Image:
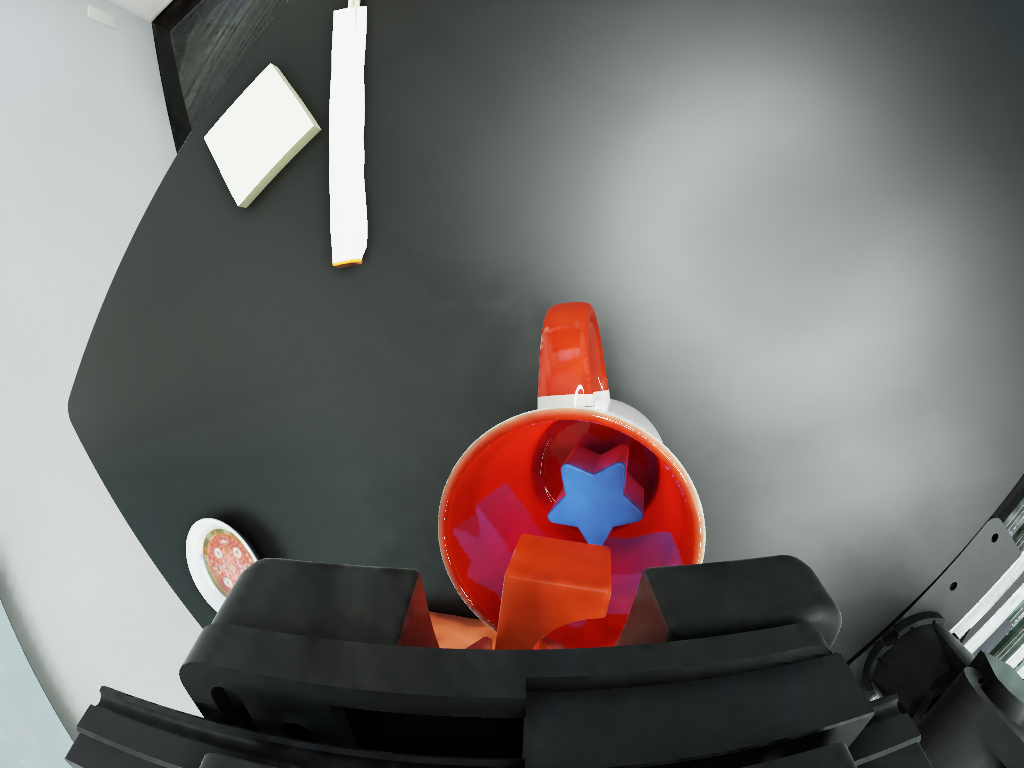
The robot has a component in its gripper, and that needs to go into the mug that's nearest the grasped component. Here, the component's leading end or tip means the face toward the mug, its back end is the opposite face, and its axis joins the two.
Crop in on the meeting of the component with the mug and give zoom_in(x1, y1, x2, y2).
zoom_in(370, 178, 960, 768)
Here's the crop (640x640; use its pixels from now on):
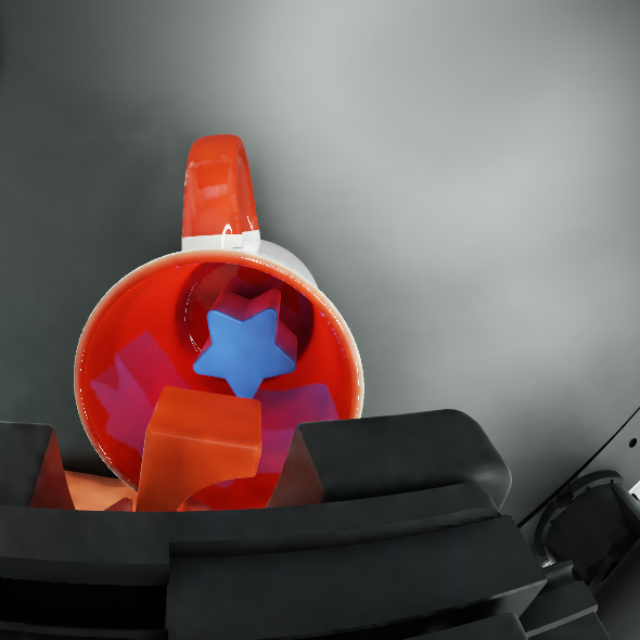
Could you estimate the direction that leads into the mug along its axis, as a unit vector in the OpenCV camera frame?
[0.25, -0.08, 0.96]
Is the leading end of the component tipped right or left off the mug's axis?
Left
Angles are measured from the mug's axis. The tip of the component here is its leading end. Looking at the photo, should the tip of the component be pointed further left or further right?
It should be pointed further right.
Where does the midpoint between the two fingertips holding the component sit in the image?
(155, 509)
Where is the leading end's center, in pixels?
(197, 475)
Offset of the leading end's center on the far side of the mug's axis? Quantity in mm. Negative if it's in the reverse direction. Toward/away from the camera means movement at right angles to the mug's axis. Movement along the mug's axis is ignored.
26.5
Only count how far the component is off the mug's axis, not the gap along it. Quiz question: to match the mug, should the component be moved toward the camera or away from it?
Toward it
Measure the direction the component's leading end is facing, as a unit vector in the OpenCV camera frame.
[0.17, -0.11, 0.98]
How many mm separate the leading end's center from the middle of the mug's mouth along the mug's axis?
2.0 mm
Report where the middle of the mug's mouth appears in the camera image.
(212, 398)
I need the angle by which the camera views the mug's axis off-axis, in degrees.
24°
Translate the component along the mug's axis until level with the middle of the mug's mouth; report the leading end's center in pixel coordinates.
(198, 472)
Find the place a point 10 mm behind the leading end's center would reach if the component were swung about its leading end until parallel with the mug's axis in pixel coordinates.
(191, 491)
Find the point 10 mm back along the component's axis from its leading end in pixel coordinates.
(194, 492)
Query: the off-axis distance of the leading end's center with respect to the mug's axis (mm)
26.8 mm
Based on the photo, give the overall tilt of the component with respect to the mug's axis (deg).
5°
